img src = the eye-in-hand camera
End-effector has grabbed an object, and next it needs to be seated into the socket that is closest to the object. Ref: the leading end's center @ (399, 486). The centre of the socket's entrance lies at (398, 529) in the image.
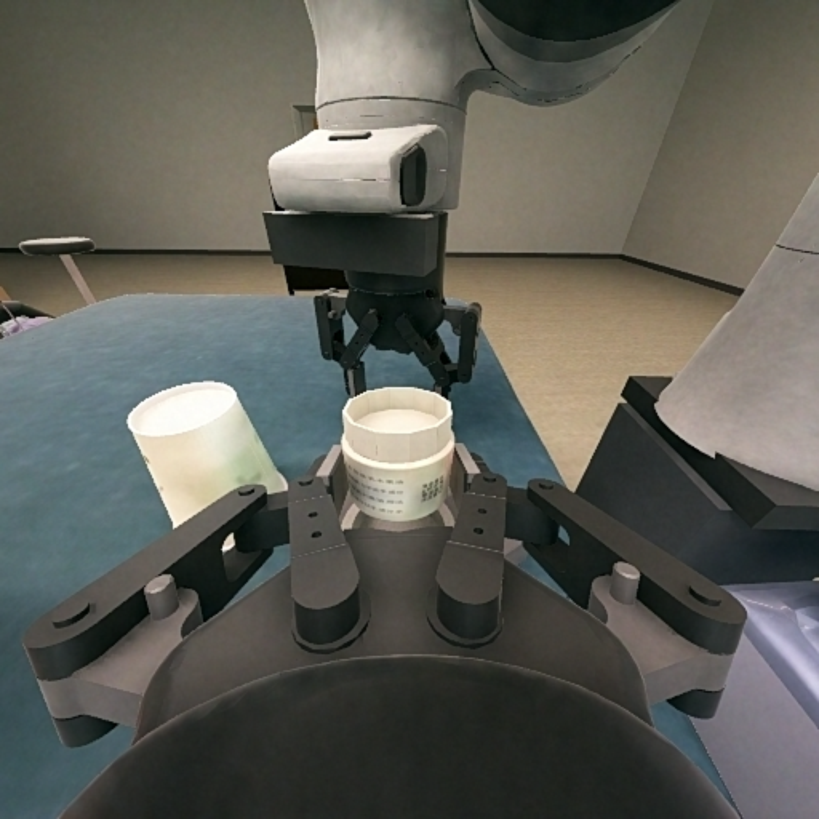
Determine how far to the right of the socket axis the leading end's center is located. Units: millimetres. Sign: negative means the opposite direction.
0.6

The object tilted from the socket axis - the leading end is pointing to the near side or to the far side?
Near side

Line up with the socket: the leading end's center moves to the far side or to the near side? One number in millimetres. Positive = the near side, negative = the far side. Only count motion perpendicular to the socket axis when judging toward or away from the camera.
-0.1

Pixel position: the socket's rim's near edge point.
(399, 577)

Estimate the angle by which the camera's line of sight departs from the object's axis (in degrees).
51

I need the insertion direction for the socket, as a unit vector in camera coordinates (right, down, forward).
[-0.01, 0.81, 0.58]

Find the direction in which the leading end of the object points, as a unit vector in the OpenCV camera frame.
[0.00, 0.90, 0.43]

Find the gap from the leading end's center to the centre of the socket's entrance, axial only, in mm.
36.2

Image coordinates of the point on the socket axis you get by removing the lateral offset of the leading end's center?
(398, 486)

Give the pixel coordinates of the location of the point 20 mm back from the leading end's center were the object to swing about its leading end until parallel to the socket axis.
(399, 457)

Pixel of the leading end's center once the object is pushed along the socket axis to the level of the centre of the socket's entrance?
(399, 529)
